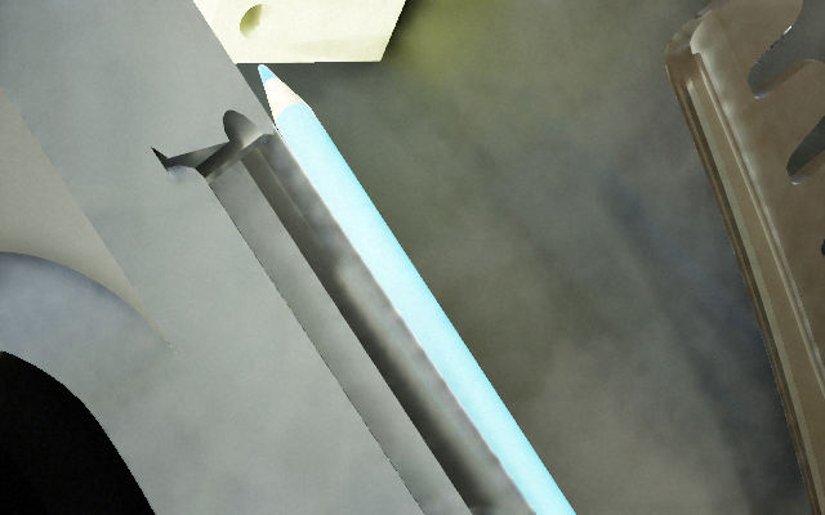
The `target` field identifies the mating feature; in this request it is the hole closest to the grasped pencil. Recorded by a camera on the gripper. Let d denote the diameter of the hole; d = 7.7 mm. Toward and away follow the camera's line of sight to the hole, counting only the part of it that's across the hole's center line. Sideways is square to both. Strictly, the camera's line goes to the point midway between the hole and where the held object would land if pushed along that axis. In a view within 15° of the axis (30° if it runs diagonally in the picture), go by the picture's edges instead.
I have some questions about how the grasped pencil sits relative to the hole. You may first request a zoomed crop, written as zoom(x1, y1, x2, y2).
zoom(160, 0, 370, 210)
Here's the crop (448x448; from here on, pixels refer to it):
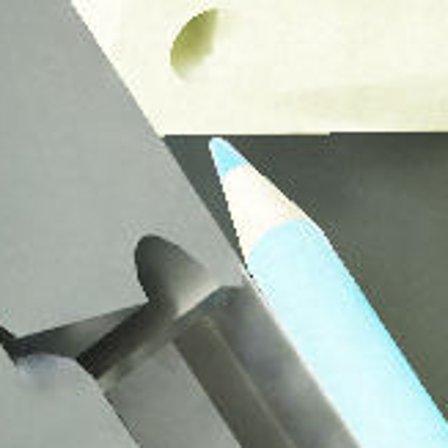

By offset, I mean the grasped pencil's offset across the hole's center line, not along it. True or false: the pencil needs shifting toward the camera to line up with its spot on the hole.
True

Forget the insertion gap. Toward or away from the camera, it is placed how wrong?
Too far away from the camera

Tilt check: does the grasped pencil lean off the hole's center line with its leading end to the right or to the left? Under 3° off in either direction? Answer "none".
right

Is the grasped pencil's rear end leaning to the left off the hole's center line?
yes

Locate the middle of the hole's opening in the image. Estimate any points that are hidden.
[207, 46]

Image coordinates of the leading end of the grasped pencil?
[215, 140]

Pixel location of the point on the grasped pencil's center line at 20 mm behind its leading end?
[312, 293]

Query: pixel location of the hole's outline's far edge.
[228, 68]

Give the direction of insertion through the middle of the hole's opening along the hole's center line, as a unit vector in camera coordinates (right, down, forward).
[-0.60, -0.65, 0.47]

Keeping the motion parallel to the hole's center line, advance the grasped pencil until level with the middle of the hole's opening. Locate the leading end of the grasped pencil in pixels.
[180, 104]

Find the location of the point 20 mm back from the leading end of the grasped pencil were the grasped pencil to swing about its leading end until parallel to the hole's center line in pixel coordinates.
[338, 271]

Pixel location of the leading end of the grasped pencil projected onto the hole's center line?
[242, 81]

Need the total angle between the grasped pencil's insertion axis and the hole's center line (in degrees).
8°
